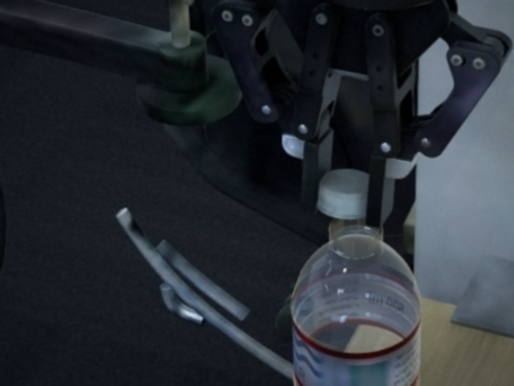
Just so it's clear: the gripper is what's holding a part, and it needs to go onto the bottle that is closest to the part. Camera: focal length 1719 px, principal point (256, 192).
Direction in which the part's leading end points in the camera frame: [-0.03, 0.88, 0.48]
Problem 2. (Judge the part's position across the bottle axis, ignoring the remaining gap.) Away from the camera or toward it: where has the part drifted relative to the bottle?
Away from it
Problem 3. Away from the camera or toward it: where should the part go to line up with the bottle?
Toward it
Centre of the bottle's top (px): (355, 227)
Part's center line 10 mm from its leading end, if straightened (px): (346, 187)
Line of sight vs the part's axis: 61.0°
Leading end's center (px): (346, 204)
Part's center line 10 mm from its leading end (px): (347, 185)
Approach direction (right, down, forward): [0.04, 0.79, 0.61]
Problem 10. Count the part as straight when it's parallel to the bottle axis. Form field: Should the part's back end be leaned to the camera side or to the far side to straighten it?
The back end should be leaned 9.0° to the camera side.
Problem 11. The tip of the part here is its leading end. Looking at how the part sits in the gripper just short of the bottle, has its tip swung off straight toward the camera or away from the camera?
Its tip has swung 9.0° toward the camera.
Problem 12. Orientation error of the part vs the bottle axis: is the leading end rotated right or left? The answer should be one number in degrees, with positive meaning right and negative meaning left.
-3.5
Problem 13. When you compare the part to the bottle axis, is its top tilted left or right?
Right
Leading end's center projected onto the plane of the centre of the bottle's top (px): (346, 221)
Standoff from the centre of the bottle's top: 10.0 mm
